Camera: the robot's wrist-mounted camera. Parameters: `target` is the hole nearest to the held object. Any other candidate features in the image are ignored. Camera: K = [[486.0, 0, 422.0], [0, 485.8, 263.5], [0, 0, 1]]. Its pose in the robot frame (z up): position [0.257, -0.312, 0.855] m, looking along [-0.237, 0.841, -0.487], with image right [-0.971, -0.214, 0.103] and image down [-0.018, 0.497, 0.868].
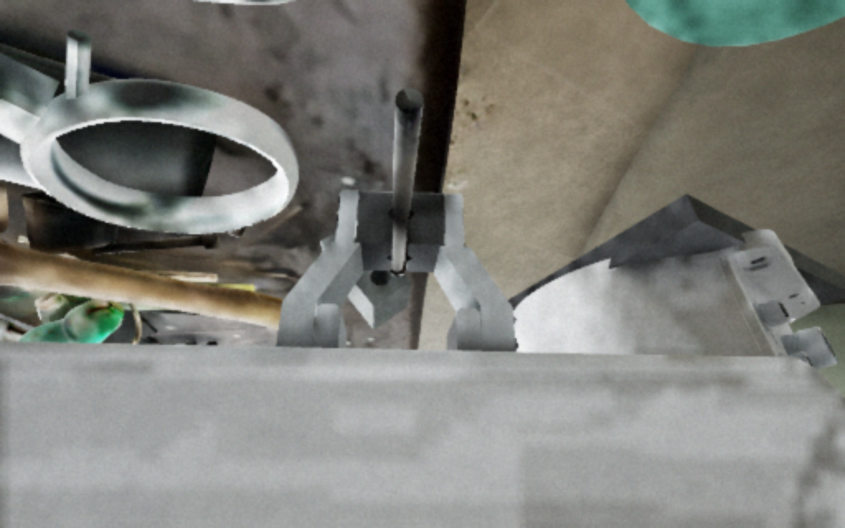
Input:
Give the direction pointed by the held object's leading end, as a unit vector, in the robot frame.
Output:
[-0.17, 0.94, -0.30]
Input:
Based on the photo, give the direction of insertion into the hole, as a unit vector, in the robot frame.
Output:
[-0.14, 0.99, 0.00]
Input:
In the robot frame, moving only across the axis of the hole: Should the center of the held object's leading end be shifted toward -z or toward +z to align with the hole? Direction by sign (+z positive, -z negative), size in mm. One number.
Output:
2.7
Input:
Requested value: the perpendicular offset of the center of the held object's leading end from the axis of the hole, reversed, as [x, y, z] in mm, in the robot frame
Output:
[7.1, 1.0, 2.7]
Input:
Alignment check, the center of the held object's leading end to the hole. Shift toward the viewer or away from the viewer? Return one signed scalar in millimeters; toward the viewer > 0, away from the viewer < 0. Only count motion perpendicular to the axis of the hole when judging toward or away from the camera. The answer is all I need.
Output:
3.4
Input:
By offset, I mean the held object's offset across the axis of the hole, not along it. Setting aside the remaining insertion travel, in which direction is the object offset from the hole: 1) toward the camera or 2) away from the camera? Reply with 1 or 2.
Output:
2
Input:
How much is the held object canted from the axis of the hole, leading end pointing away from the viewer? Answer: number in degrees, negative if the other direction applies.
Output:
18
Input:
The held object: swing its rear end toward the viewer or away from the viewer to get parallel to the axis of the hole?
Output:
Away
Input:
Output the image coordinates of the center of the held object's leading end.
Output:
x=396, y=267
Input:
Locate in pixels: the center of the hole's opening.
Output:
x=380, y=276
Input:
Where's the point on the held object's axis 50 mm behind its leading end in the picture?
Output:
x=399, y=237
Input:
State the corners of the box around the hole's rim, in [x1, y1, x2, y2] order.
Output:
[370, 267, 390, 285]
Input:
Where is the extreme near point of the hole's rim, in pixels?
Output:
x=380, y=285
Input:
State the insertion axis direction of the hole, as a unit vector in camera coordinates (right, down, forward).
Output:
[-0.07, 0.49, 0.87]
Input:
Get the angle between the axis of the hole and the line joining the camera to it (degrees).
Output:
28°
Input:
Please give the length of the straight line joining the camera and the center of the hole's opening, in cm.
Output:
20.9 cm
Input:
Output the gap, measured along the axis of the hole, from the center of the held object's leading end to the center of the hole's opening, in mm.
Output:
2.1 mm
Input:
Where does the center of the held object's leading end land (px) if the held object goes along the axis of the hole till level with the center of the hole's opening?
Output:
x=396, y=270
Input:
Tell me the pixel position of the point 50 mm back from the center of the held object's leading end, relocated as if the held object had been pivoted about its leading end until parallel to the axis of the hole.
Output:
x=401, y=196
